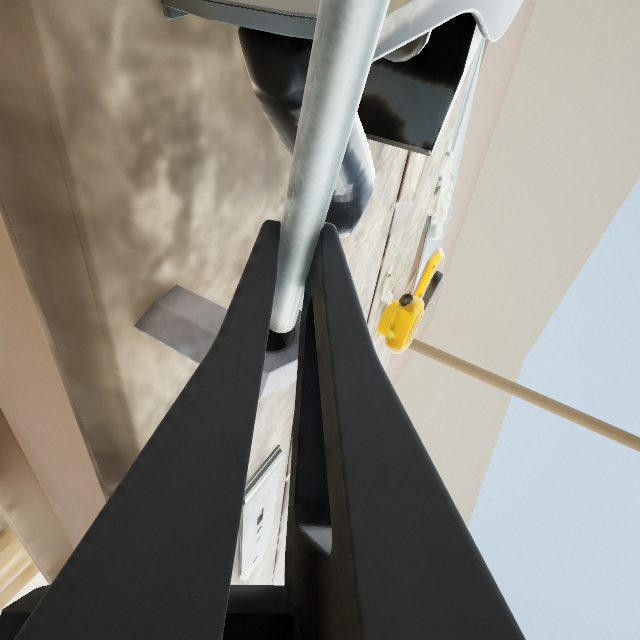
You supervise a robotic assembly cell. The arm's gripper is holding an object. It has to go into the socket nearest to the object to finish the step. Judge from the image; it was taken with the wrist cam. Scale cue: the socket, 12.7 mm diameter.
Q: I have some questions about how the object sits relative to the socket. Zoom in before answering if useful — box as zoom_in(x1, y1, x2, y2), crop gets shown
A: zoom_in(190, 240, 340, 390)
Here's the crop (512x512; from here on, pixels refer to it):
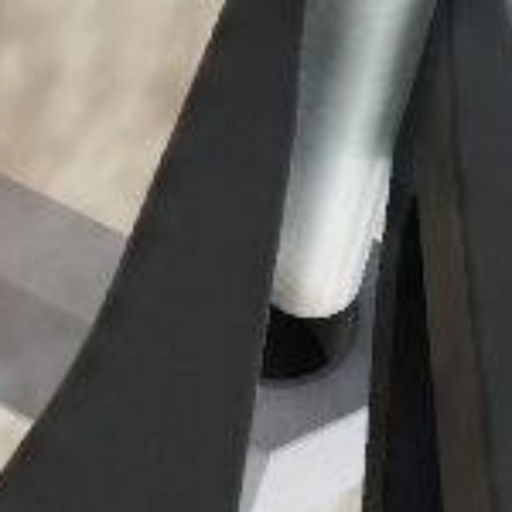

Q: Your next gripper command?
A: Swing the object's tail end 2 deg right and 3 deg to the near side, pivoting on its leading end. Shift the object 0.0018 m left and 0.0018 m to the near side. Then push it straight in.
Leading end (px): (307, 278)
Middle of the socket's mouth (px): (275, 309)
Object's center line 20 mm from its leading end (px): (342, 129)
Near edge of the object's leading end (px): (294, 320)
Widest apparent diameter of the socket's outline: 155 px
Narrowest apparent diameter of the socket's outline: 135 px
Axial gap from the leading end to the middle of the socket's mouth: 0.0035 m
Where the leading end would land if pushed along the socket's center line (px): (301, 297)
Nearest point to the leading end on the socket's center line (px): (280, 290)
